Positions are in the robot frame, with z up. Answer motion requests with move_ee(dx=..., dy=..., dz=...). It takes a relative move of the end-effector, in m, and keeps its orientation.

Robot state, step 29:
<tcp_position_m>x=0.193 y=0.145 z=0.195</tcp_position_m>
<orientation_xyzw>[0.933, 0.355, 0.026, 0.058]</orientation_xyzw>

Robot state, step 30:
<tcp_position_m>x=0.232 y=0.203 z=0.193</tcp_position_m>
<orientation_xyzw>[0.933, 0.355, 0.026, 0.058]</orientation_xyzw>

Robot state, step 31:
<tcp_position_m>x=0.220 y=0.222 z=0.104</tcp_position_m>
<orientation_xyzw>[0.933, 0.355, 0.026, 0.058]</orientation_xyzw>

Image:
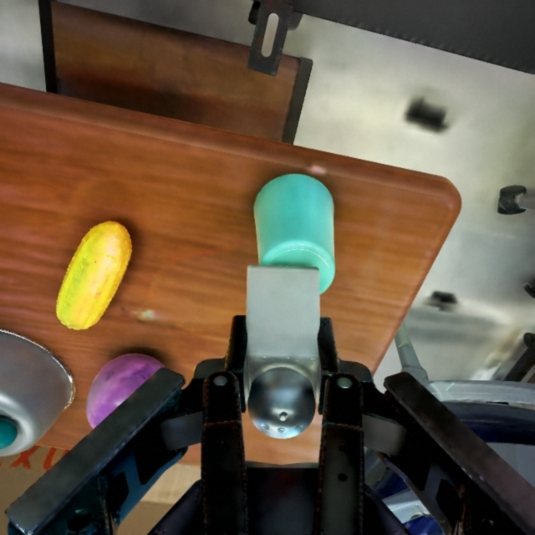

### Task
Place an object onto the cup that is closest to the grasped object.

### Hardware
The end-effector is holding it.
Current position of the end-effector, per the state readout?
x=0.220 y=0.222 z=0.104
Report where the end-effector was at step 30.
x=0.232 y=0.203 z=0.193
